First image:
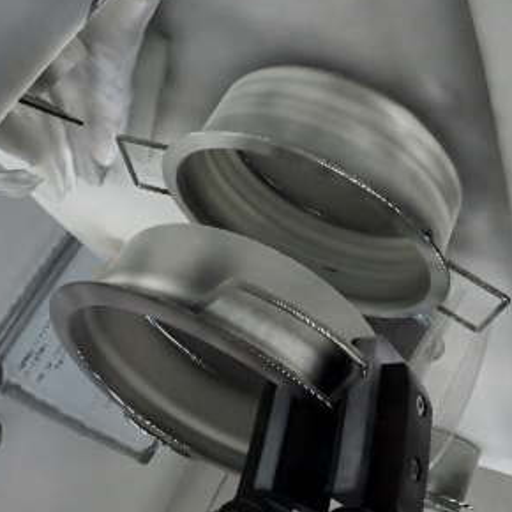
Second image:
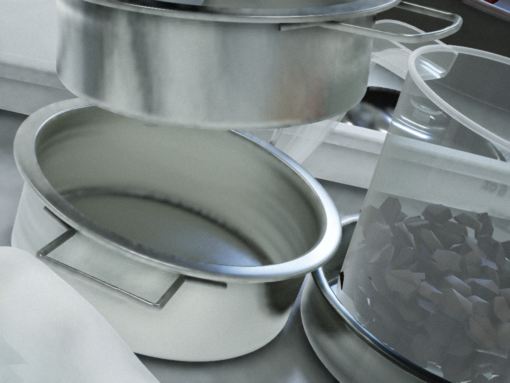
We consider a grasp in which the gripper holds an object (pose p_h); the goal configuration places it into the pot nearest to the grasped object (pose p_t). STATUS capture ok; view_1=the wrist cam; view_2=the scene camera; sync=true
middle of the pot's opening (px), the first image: [296, 241]
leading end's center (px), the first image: [249, 327]
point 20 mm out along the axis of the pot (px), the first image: [268, 296]
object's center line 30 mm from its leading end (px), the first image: [200, 411]
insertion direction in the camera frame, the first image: [0.41, -0.76, 0.51]
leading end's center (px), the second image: [212, 79]
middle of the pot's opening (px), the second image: [184, 175]
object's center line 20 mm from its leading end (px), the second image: [216, 8]
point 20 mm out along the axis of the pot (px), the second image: [204, 115]
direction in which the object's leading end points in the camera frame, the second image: [-0.07, 0.91, 0.40]
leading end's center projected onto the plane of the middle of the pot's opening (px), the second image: [180, 175]
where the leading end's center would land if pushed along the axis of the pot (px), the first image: [295, 239]

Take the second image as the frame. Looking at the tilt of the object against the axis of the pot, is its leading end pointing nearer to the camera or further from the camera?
nearer

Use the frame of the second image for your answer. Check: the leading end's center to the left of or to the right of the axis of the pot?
left

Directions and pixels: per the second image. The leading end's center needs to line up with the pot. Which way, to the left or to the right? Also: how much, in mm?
right, 1 mm

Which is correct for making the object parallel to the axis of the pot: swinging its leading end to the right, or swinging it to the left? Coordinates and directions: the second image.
left

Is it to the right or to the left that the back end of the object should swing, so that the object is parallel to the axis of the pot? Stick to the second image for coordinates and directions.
right
